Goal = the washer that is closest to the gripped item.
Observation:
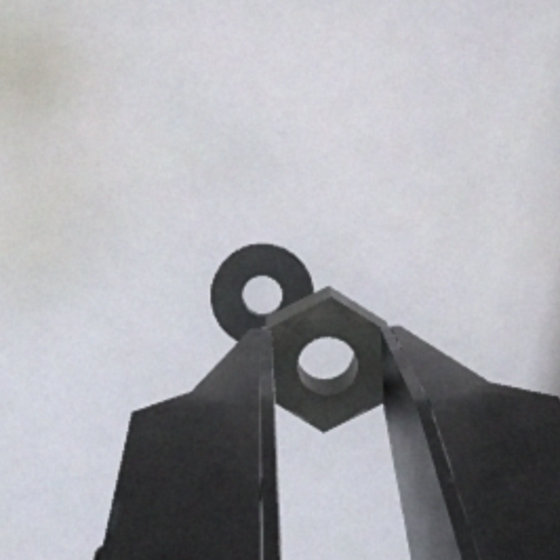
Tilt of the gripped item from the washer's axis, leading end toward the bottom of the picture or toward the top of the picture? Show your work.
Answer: Leading end at [324, 349]
10 mm back along its center line: [329, 378]
If it were straight, that would be at [327, 363]
The difference has a component of 15.4 px toward the bottom of the picture
At about 9.13 px/mm, that's 15.4 / 9.13 = 1.7 mm
Its tail end leans asin(1.7 / 10) = 10° that way, so its leading end points toward the top of the picture
Answer: Up
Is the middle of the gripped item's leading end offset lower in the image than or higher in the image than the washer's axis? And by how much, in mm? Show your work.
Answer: Leading end at [324, 349], washer at [262, 296]
Gap along the axis ≈ 5.9 mm
Pushed straight on, it lands at [322, 342]
Its miss has a component of 46.3 px toward the bottom of the picture
Scale that way ≈ 8.11 px/mm
Offset = 46.3 / 8.11 = 5.7 mm
Answer: Lower, 5.7 mm
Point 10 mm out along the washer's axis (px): [260, 305]
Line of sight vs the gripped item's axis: 18°
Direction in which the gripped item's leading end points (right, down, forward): [0.00, -0.15, 0.99]
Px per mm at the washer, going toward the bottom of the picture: 8.1
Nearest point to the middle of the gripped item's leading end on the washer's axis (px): [261, 301]
